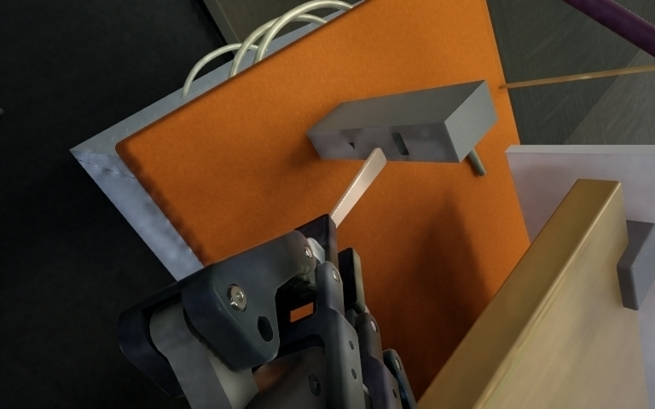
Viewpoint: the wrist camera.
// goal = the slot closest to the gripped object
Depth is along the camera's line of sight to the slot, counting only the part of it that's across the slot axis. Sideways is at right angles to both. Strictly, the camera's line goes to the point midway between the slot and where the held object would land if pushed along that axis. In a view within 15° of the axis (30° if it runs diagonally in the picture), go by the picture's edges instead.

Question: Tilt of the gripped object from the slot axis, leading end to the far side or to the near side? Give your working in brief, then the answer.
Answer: If it were straight, the gripped object would be seen about 56° from end-on
It's seen about 47° from end-on
Its rear end leans 56 - 47 = 9° to the near side, so its leading end points to the far side
So: Far side
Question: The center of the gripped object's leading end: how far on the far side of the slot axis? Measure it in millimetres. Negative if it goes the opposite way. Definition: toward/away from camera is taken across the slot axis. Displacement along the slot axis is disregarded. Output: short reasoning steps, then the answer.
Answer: Leading end at (382, 153), slot at (400, 144)
Gap along the axis ≈ 11.8 mm
Pushed straight in, it lands at (394, 142)
Its miss has a component of 3.2 px to the far side
Scale that way ≈ 1.03 px/mm
Offset = 3.2 / 1.03 = 3.1 mm
So: 3.1
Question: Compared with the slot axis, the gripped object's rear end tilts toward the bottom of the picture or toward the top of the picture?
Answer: Down
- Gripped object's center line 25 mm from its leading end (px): (362, 181)
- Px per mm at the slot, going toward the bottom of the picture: 1.7
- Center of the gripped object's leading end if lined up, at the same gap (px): (388, 155)
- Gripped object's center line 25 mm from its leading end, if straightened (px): (355, 179)
